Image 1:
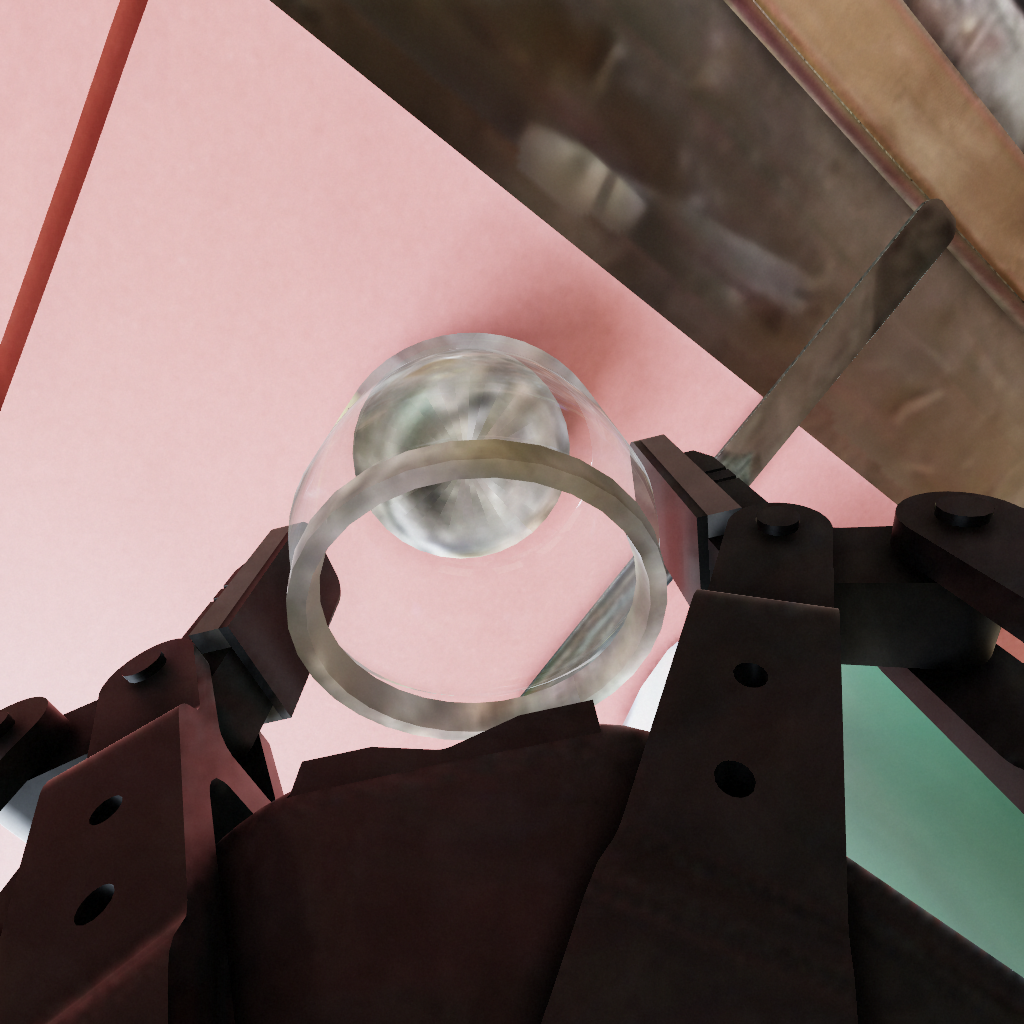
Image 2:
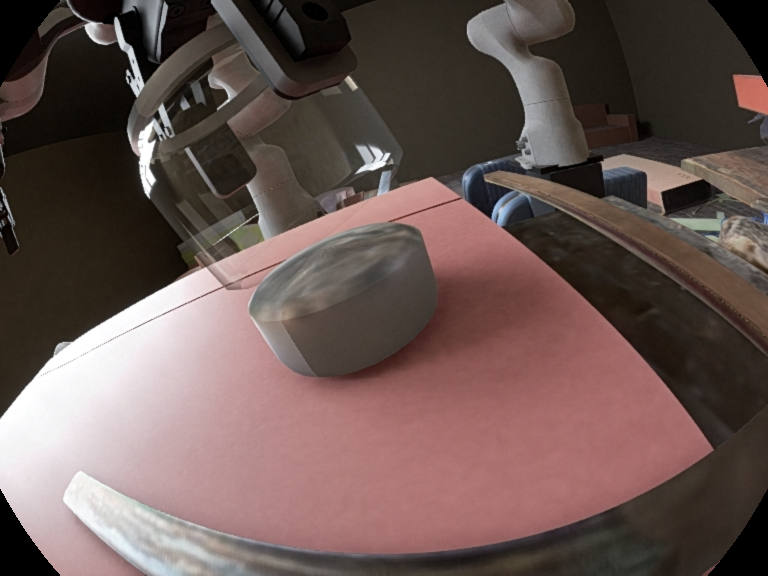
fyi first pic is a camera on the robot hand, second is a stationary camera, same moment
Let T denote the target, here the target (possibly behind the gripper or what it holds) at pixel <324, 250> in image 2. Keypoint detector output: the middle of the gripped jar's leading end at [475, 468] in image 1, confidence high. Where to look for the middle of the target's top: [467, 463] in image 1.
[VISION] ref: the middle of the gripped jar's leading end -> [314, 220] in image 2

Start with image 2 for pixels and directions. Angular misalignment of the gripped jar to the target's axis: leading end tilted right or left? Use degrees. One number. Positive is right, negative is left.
14

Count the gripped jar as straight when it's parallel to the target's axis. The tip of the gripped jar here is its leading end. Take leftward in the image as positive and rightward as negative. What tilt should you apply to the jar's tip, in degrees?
14°

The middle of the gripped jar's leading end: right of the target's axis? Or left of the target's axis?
right

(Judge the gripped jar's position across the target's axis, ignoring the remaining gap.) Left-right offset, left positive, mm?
-1.3 mm

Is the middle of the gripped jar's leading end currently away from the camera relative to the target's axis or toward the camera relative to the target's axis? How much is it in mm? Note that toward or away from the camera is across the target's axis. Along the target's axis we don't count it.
toward, 1.5 mm

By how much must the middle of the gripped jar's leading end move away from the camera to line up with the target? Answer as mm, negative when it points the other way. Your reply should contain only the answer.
1.5
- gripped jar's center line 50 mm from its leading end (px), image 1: [481, 580]
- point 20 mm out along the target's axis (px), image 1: [471, 478]
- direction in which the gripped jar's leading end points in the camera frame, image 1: [-0.09, -0.52, 0.85]
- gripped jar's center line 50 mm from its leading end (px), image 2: [229, 109]
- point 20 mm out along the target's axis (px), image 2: [301, 200]
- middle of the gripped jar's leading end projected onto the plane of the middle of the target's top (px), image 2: [328, 249]
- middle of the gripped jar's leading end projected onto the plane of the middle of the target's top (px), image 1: [472, 460]

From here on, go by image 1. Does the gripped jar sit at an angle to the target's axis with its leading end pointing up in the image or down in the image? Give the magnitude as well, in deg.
up, 13°

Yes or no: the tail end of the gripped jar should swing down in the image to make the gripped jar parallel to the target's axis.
no
